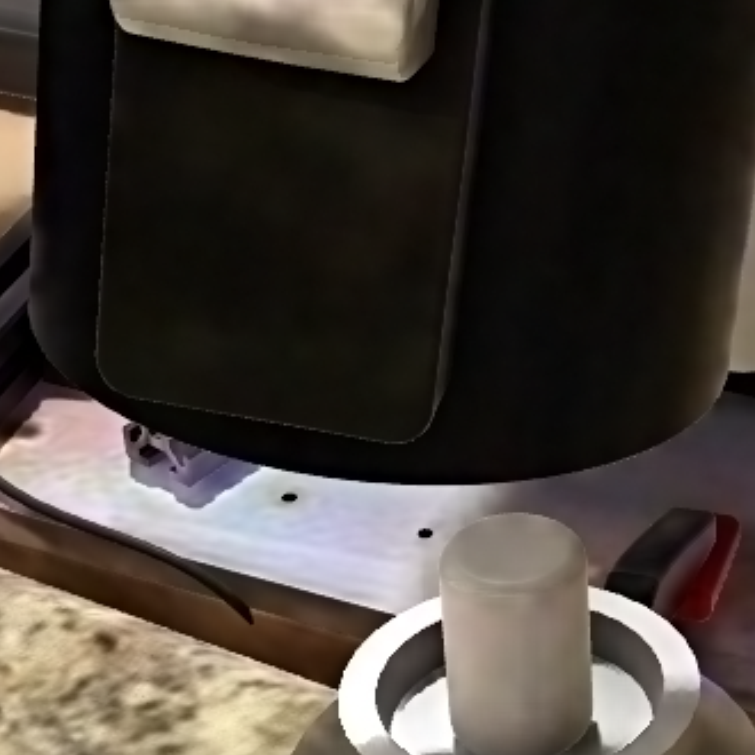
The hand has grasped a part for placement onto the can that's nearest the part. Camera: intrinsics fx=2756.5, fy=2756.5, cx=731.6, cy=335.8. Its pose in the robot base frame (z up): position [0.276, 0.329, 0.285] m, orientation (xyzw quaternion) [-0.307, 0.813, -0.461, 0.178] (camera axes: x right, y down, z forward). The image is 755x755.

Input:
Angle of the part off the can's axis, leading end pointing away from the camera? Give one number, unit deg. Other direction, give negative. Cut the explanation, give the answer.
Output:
-5.1
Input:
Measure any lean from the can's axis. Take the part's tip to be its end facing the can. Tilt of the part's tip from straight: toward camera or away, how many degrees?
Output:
Toward, 5.1°
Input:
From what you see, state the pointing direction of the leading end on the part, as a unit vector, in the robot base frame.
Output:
[0.04, 0.18, -0.98]
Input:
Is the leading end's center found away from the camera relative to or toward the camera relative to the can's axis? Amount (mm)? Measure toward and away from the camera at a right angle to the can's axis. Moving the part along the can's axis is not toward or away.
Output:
toward, 4.2 mm
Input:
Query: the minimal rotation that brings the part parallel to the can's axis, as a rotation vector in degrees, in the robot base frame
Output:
[-10, 2, 0]
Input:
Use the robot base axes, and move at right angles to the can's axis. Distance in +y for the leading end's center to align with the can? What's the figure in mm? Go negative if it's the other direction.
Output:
-9.2
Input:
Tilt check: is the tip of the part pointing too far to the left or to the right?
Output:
left
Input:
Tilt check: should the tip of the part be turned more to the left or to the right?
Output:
right
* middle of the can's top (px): [511, 548]
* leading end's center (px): [385, 322]
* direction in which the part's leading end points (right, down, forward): [-0.14, 0.90, 0.41]
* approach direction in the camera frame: [0.01, 0.86, 0.51]
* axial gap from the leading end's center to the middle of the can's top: 24.1 mm
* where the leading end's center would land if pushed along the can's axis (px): [407, 587]
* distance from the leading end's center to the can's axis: 9.5 mm
